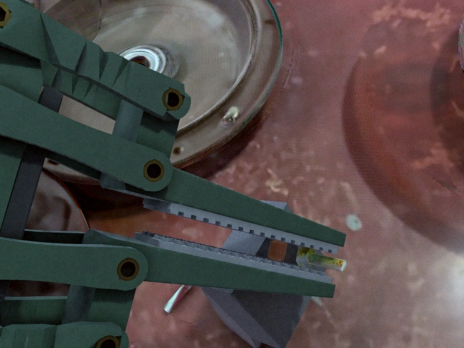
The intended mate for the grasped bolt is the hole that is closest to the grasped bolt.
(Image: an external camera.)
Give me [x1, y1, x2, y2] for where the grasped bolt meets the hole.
[230, 200, 350, 320]
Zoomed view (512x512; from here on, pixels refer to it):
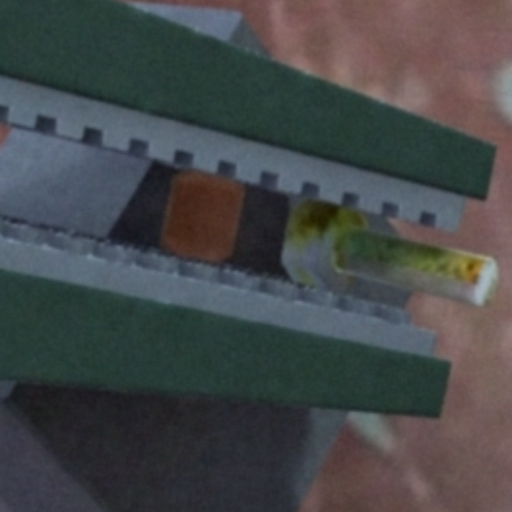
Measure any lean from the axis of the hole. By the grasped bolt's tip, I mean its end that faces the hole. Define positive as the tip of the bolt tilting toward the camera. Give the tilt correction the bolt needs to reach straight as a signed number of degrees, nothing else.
-7
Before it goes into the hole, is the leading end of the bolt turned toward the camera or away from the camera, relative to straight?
toward
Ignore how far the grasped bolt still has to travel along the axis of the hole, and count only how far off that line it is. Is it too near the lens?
No
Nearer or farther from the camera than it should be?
farther
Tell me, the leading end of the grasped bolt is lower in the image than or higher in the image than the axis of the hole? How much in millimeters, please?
0.3 mm lower
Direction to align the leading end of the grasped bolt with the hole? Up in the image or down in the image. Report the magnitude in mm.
0.3 mm up
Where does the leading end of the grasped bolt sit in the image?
(306, 239)
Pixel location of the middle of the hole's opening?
(203, 216)
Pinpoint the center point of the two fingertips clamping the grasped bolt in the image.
(346, 250)
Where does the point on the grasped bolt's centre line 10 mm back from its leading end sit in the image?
(407, 258)
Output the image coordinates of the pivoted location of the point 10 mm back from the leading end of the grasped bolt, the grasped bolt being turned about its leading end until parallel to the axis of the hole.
(400, 257)
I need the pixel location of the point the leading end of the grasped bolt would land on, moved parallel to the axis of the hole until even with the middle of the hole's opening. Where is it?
(206, 220)
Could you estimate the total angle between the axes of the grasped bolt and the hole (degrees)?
7
